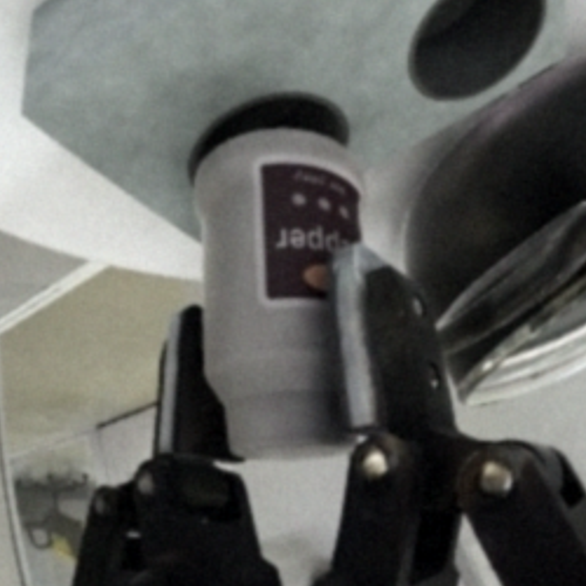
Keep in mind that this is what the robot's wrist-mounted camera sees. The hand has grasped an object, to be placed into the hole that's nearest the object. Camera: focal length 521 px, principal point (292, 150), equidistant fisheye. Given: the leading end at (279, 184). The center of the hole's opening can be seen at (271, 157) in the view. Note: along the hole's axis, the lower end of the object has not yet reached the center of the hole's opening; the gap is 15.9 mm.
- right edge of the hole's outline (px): (343, 128)
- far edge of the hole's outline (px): (287, 197)
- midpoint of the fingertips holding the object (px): (280, 286)
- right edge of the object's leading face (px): (363, 170)
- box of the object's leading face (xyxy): [195, 126, 363, 229]
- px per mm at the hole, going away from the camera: 2.1
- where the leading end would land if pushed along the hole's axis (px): (263, 142)

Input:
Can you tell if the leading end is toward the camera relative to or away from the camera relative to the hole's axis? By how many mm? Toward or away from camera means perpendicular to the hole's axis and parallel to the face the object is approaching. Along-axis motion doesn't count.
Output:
toward, 7.5 mm

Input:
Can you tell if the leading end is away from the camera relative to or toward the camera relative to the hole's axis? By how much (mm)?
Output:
toward, 7.5 mm

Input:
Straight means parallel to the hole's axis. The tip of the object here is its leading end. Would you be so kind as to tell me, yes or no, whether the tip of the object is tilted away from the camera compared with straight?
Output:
Yes

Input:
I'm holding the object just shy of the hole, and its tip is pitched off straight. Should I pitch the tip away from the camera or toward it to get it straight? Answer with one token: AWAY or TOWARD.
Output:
TOWARD
